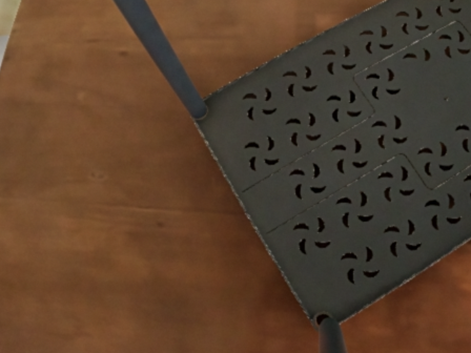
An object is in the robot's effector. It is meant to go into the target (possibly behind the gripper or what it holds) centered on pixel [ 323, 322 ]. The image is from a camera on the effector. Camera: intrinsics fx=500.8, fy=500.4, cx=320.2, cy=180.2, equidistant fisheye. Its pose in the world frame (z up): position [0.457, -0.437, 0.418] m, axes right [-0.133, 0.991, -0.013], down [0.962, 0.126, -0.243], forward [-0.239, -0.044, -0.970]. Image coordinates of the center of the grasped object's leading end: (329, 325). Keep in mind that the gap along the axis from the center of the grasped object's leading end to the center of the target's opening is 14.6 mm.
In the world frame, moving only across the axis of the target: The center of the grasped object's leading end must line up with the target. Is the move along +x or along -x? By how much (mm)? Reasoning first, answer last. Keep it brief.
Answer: Move right ≈ -4.5 mm, along [-0.13, 0.99, 0.00]
Move toward the bottom of the picture ≈ -2.2 mm, along [0.99, 0.13, 0.00]
x: -4.5 × -0.13 + -2.2 × 0.99 = -1.6 mm
=> -x, 1.6 mm

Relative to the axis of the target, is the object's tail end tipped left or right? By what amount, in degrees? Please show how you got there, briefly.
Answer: Leading end at (329, 325)
50 mm back along its center line: (330, 338)
If it were straight, that would be at (329, 329)
The difference has a component of 1.5 px right
At about 1.56 px/mm, that's 1.5 / 1.56 = 1.0 mm
Its tail end leans asin(1.0 / 50) = 1° that way, so its leading end points left
=> right, 1°

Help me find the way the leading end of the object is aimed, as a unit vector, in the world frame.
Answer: [-0.12, -0.03, -0.99]

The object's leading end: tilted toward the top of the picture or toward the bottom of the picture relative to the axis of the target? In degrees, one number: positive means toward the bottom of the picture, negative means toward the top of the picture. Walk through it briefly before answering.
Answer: Leading end at (329, 325)
50 mm back along its center line: (330, 338)
If it were straight, that would be at (329, 329)
The difference has a component of 9.5 px toward the bottom of the picture
At about 1.54 px/mm, that's 9.5 / 1.54 = 6.2 mm
Its tail end leans asin(6.2 / 50) = 7° that way, so its leading end points toward the top of the picture
=> -7

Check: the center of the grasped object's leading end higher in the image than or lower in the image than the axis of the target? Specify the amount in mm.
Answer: lower, 2.2 mm

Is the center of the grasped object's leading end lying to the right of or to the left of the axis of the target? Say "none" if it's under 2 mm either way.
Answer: right

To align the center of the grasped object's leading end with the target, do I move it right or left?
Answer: left

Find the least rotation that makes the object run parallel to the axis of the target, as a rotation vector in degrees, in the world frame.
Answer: [2, -7, 0]

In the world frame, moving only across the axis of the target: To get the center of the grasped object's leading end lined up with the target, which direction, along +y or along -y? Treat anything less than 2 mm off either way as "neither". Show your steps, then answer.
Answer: Move right ≈ -4.5 mm, along [-0.13, 0.99, 0.00]
Move toward the bottom of the picture ≈ -2.2 mm, along [0.99, 0.13, 0.00]
y: -4.5 × 0.99 + -2.2 × 0.13 = -4.7 mm
=> -y

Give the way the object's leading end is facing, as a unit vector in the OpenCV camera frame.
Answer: [-0.01, 0.12, 0.99]

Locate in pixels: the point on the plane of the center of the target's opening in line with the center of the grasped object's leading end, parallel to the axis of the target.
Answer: (329, 324)

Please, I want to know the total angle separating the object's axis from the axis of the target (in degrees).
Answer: 7°
